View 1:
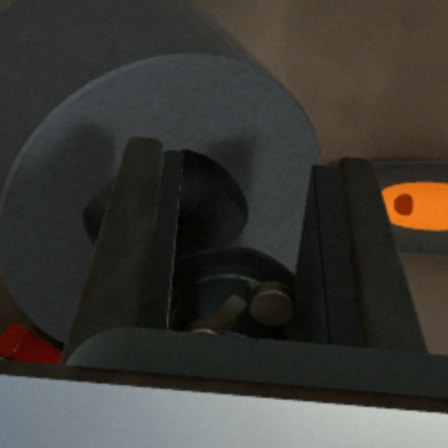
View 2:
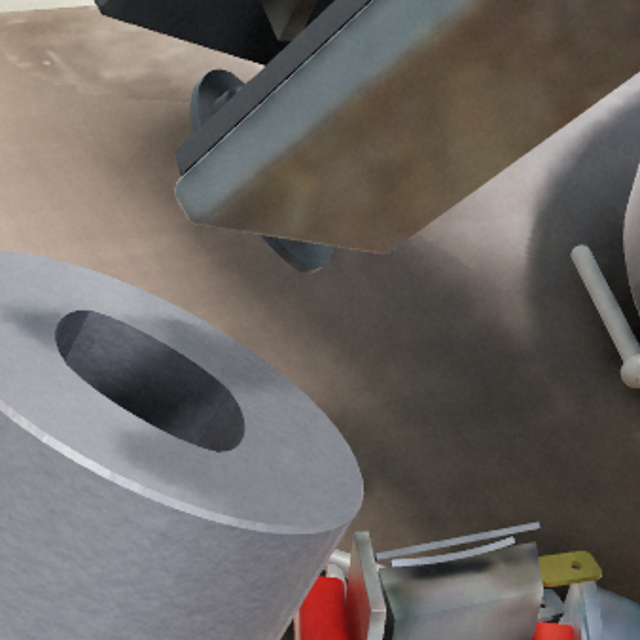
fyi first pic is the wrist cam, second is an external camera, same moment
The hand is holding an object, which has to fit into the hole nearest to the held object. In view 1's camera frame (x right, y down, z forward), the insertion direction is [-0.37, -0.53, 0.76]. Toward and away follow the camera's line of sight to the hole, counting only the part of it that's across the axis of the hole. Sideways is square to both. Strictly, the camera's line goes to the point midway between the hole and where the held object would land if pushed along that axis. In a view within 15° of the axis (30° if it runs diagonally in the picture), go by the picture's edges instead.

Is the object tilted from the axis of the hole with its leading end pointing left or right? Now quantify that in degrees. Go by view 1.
Right, 23°
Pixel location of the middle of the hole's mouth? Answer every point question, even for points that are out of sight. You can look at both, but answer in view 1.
(168, 217)
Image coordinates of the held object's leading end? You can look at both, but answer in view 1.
(231, 309)
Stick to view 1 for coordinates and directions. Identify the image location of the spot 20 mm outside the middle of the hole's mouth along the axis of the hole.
(217, 289)
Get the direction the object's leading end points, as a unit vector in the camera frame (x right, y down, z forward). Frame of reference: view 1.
[0.06, -0.61, 0.79]
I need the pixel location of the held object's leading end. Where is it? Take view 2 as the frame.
(260, 171)
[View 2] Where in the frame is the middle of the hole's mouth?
(151, 377)
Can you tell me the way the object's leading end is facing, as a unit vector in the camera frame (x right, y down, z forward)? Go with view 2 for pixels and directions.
[-0.75, 0.51, 0.43]
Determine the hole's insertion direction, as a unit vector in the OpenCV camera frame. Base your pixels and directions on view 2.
[-0.46, 0.83, 0.32]
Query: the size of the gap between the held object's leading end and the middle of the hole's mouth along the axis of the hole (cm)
2.46 cm
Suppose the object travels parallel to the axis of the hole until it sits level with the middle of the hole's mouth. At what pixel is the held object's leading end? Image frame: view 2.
(151, 376)
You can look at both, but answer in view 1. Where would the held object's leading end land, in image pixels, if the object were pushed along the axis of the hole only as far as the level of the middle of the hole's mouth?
(169, 218)
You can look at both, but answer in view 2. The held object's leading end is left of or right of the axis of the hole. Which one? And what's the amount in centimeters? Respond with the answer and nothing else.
0.00 cm
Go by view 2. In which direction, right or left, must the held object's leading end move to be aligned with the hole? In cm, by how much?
0.00 cm
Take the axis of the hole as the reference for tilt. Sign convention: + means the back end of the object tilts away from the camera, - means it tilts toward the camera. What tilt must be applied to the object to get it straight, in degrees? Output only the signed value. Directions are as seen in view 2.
+11
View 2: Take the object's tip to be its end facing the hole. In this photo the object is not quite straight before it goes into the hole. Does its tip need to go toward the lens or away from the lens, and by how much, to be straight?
Toward the lens, 11°
